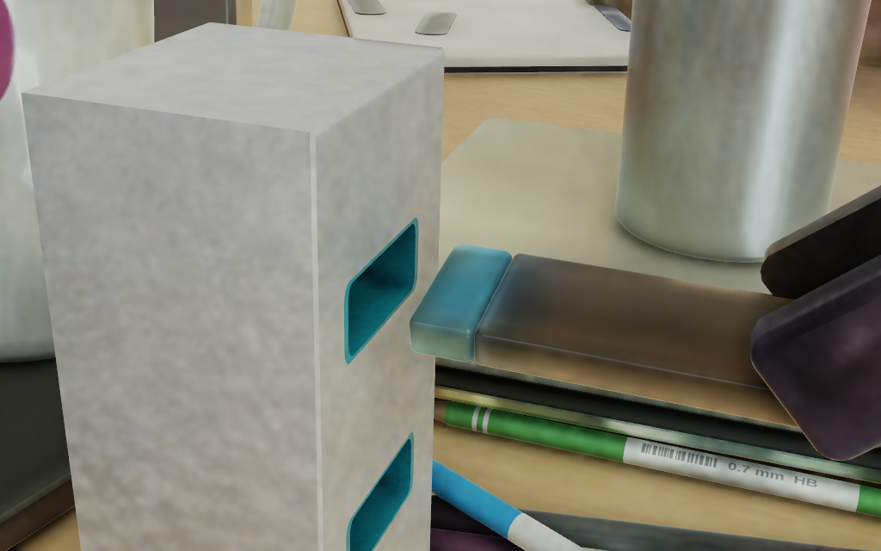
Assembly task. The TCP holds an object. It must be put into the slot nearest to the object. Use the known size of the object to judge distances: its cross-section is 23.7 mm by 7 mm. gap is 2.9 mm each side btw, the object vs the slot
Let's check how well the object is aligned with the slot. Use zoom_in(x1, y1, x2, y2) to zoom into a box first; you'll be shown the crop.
zoom_in(300, 0, 840, 540)
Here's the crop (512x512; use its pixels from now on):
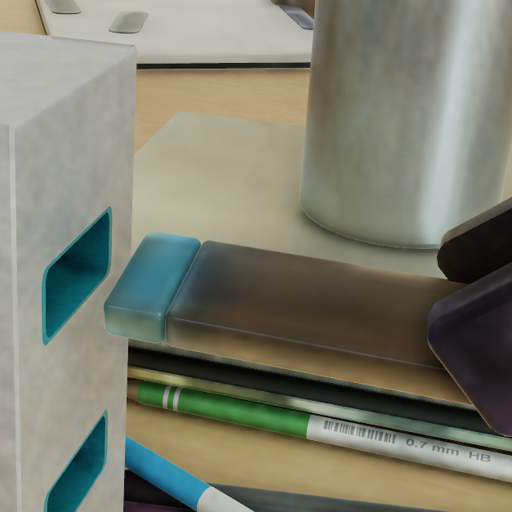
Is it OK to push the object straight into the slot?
No. Turn the object 11 deg clockwise, as seen from its back end. Then slide it straight in.
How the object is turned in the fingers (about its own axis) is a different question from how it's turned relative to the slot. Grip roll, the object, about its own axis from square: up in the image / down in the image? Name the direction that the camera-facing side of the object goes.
down
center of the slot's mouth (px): (79, 272)
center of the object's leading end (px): (125, 279)
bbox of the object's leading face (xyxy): [100, 226, 147, 336]
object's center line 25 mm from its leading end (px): (266, 304)
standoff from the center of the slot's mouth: 8.5 mm
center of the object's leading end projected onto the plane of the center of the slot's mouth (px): (79, 271)
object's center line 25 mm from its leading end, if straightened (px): (266, 304)
